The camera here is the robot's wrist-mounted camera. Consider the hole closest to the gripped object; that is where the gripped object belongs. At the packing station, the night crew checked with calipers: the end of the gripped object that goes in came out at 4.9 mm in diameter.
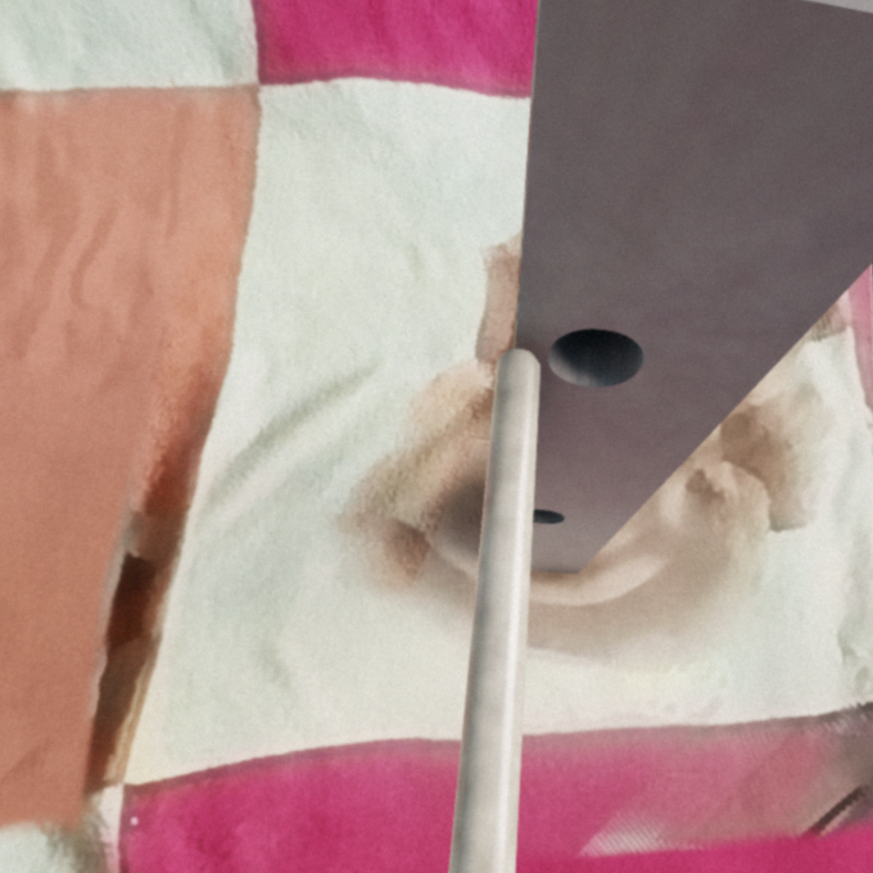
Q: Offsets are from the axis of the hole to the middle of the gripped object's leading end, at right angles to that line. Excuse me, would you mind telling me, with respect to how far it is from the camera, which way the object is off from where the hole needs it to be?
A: Too near the camera
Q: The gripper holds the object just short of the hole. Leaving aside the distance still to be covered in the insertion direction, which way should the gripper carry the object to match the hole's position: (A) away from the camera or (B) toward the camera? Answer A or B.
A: A
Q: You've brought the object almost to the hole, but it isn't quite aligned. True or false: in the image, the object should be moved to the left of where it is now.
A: False
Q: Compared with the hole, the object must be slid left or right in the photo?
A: Right
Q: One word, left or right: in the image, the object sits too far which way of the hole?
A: left
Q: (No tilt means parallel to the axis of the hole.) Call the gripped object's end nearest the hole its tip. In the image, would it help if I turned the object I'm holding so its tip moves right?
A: Yes
